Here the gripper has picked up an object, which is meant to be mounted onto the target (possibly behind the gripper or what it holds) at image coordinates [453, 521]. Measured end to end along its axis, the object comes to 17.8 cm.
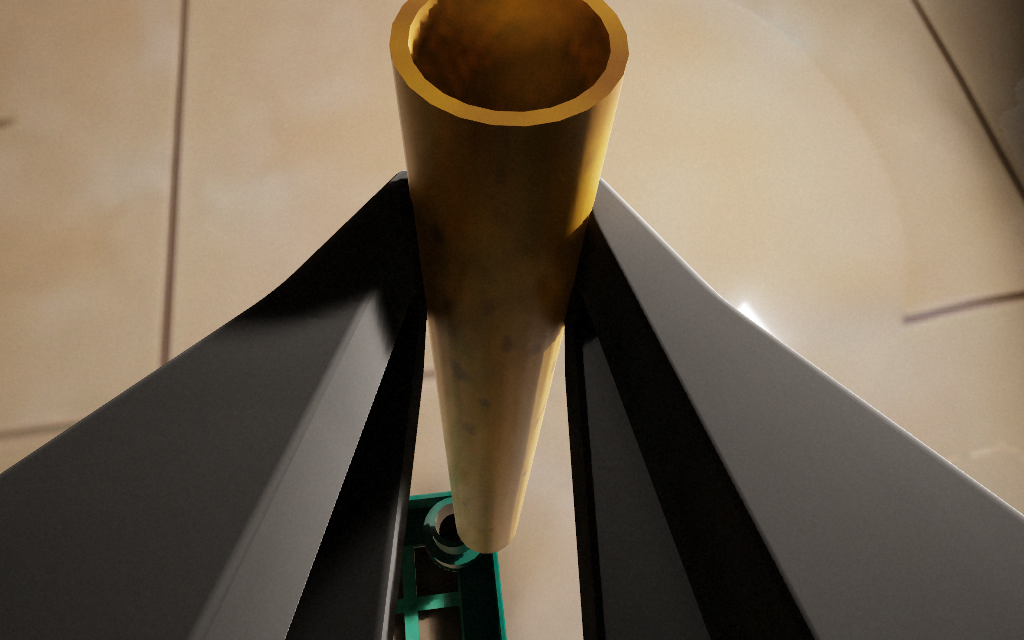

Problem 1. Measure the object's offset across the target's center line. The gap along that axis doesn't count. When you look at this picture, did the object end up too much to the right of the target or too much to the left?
right

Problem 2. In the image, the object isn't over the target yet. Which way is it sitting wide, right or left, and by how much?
Right, 10.7 mm

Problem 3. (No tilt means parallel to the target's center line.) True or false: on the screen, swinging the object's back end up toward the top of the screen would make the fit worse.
True

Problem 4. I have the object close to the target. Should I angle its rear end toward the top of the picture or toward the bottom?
Bottom

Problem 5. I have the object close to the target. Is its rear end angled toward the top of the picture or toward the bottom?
Top
